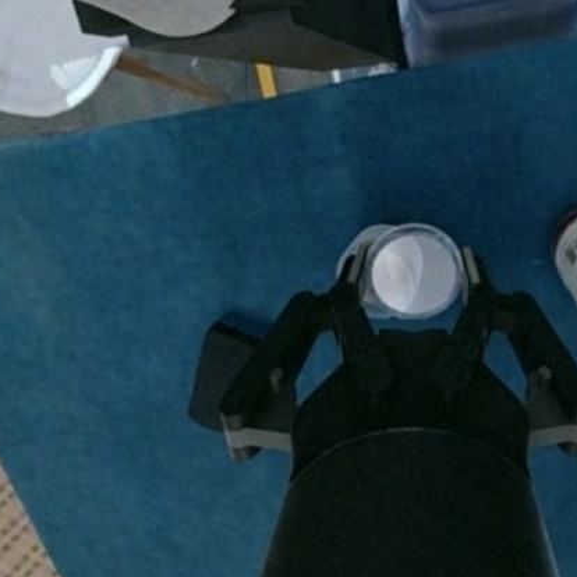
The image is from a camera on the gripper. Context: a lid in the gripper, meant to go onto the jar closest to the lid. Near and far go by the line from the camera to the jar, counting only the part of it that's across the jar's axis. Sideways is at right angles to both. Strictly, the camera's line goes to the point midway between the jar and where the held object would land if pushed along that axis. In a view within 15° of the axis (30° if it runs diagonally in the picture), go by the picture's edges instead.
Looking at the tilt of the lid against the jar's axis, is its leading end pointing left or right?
Left
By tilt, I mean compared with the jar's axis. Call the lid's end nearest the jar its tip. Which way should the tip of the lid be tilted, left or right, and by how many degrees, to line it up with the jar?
Right, 7.4 degrees
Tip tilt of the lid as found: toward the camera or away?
As found, the tip is tilted 7.0° away from the camera.
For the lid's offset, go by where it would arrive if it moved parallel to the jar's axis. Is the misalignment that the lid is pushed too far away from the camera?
No
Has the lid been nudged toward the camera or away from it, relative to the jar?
Toward it
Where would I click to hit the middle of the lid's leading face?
(414, 269)
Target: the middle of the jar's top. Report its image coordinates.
(374, 284)
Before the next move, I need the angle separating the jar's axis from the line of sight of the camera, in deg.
38.7
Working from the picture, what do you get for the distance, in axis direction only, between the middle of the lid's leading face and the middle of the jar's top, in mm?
9.7
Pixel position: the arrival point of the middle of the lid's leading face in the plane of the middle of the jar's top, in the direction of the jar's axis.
(416, 261)
